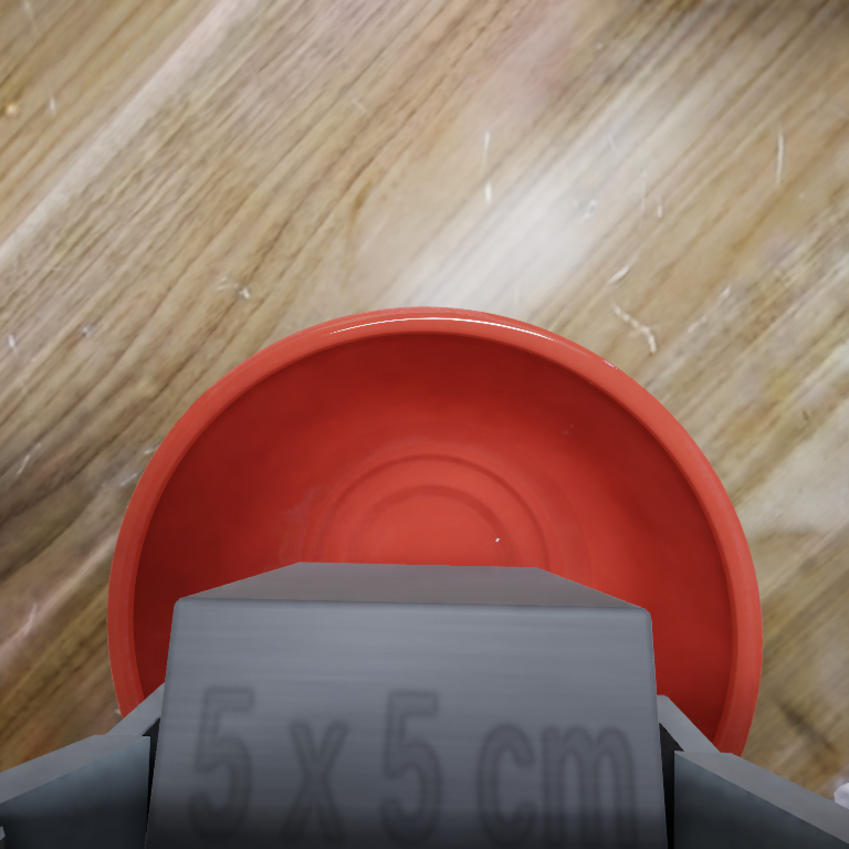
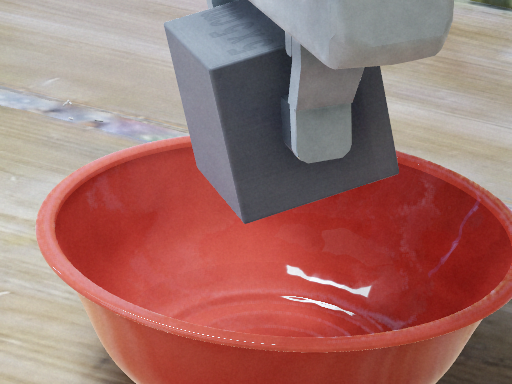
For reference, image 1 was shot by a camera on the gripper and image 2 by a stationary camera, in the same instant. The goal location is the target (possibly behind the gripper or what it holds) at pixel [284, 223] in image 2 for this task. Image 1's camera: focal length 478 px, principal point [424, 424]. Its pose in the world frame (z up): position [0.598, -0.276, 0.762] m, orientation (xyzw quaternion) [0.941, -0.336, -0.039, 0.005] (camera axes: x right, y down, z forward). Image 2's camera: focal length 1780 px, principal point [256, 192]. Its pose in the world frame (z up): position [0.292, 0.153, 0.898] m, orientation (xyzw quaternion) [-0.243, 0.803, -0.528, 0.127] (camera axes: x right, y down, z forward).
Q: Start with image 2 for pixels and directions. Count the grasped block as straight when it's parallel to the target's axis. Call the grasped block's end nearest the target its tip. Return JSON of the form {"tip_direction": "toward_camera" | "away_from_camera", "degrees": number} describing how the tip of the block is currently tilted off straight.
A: {"tip_direction": "away_from_camera", "degrees": 1.5}

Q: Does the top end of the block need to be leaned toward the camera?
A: No

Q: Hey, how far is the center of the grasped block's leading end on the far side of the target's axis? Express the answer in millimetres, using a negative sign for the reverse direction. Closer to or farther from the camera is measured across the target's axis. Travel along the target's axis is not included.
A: 1.9

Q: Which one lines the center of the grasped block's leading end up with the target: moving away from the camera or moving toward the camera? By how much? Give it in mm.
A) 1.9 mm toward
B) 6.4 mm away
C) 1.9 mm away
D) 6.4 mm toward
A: A

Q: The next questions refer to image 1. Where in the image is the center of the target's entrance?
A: [418, 640]

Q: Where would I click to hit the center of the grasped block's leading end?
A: [415, 697]

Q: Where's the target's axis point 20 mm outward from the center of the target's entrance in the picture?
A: [410, 687]

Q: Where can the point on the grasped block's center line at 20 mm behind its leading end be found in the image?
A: [413, 739]

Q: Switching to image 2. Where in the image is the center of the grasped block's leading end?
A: [295, 171]

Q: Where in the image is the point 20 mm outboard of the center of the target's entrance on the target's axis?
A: [288, 168]

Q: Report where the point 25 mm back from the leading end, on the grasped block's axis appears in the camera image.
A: [281, 102]

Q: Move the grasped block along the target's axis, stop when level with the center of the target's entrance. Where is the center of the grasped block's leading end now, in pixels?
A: [292, 221]

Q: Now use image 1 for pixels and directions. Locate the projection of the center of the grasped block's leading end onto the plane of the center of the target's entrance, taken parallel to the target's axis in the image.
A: [422, 652]
